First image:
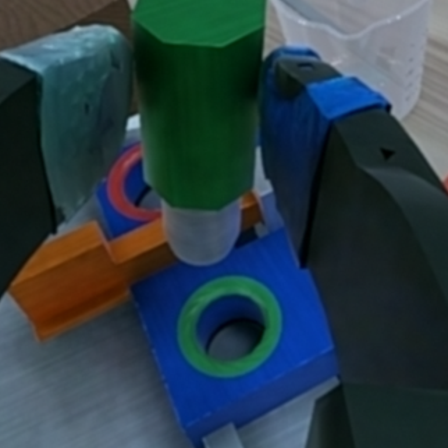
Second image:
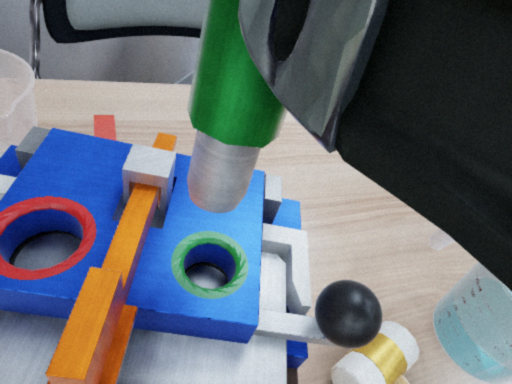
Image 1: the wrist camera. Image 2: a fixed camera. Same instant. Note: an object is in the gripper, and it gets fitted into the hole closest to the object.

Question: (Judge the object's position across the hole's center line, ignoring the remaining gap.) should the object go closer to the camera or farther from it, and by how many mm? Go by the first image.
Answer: closer to the camera, 4.0 mm
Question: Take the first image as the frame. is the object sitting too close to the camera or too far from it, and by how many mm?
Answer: too far from the camera, 4.0 mm
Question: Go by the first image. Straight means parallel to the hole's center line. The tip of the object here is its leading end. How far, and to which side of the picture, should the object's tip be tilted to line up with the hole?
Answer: 12° to the right
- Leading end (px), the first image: (201, 239)
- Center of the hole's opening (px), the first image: (229, 323)
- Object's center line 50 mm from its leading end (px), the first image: (201, 67)
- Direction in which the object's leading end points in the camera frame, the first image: [-0.03, 0.77, 0.64]
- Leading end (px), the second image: (213, 197)
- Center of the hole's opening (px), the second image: (210, 262)
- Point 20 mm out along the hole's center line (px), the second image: (220, 228)
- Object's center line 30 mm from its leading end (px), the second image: (239, 100)
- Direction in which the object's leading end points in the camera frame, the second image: [-0.27, 0.79, 0.55]
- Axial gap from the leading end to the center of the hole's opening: 32.2 mm
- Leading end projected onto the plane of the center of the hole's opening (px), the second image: (200, 257)
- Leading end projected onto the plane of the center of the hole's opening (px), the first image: (227, 309)
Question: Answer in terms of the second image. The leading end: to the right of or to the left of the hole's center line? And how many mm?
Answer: Left, 4.0 mm
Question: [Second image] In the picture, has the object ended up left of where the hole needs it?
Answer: Yes
